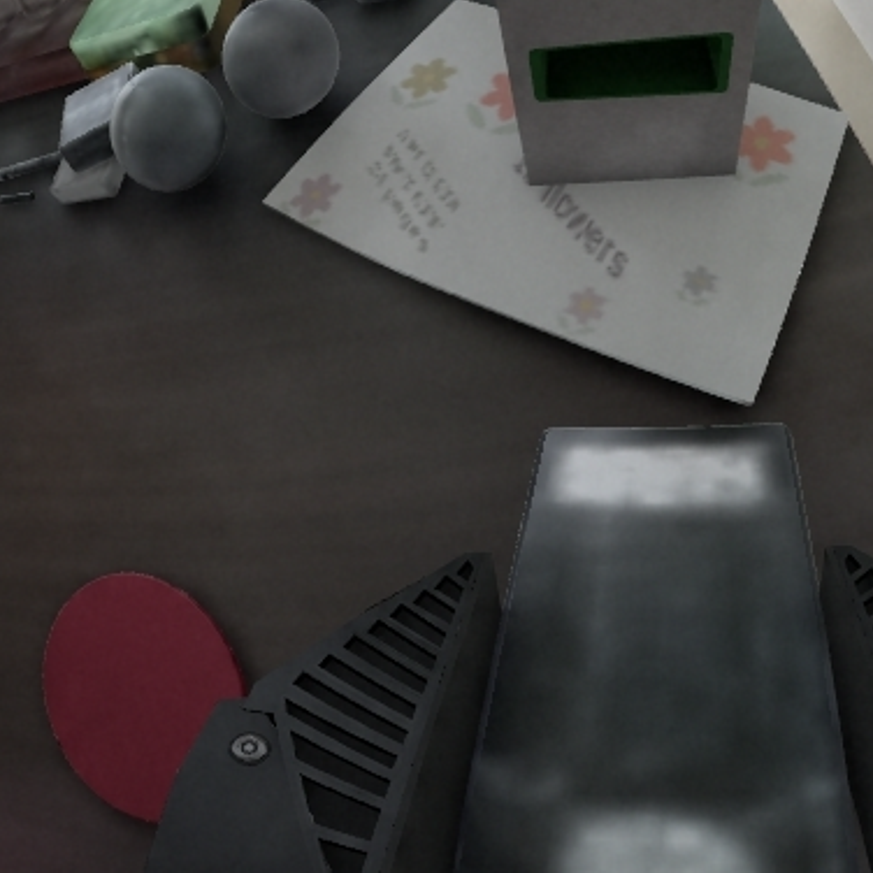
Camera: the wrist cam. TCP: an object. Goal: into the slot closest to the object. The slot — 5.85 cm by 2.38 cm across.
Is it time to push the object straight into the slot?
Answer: Not yet. Swing the object's back end 4° right and 27° away from the camera, pivoting on its leading end. Then guide it straight in.

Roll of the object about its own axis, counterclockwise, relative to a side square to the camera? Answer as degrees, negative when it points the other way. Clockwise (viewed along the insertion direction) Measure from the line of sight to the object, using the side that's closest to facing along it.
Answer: 0
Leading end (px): [664, 450]
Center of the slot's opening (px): [631, 67]
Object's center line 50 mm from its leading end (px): [660, 648]
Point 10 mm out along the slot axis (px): [633, 88]
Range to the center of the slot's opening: 22.9 cm
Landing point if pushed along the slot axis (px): [630, 67]
